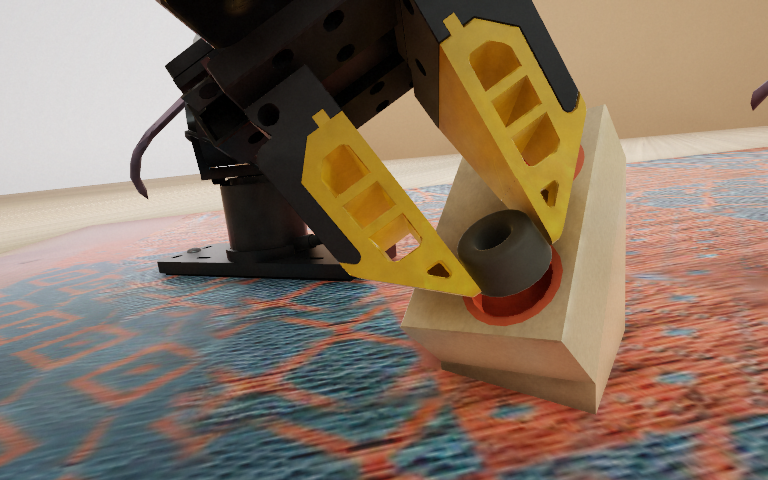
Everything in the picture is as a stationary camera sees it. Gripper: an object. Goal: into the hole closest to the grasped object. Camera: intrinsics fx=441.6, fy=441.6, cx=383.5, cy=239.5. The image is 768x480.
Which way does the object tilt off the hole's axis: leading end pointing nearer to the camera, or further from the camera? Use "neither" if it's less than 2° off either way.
Nearer
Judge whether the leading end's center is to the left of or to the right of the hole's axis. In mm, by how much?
2.6 mm right
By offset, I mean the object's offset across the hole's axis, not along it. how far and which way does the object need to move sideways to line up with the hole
2.6 mm left
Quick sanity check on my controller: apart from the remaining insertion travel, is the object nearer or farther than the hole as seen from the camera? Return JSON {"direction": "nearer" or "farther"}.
{"direction": "nearer"}
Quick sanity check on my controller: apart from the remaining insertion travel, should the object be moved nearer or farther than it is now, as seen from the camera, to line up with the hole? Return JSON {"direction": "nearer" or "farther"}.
{"direction": "farther"}
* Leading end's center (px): (511,267)
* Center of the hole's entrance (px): (509,278)
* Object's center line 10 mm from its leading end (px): (497,243)
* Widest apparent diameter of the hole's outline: 87 px
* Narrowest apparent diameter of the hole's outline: 67 px
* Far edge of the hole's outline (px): (489,253)
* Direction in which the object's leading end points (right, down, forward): [0.54, 0.72, 0.43]
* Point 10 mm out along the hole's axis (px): (495,261)
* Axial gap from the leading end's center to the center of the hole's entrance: 4.9 mm
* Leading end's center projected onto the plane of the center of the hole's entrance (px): (517,275)
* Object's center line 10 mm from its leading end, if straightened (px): (497,248)
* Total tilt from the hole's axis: 12°
